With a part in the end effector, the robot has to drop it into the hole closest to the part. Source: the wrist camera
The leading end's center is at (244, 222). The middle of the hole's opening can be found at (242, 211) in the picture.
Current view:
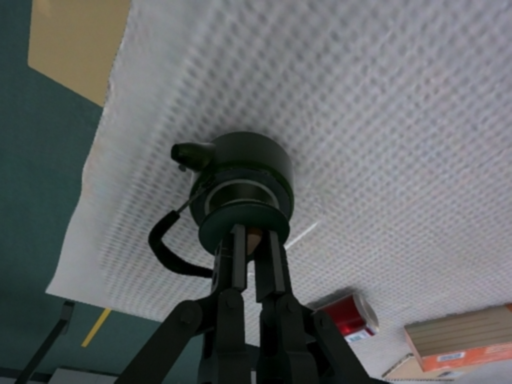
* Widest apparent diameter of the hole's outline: 68 px
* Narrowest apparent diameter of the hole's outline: 52 px
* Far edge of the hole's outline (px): (240, 235)
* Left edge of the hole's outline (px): (207, 210)
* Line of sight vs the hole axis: 39°
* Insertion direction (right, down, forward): [-0.02, -0.56, 0.83]
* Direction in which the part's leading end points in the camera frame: [-0.10, -0.64, 0.76]
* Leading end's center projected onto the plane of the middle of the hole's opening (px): (244, 207)

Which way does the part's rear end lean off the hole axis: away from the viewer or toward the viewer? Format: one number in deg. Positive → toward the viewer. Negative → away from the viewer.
-6

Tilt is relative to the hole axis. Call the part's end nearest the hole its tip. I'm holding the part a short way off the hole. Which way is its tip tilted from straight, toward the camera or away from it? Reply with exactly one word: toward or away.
toward

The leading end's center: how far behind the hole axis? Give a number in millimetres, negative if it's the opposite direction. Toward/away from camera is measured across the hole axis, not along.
-4.3
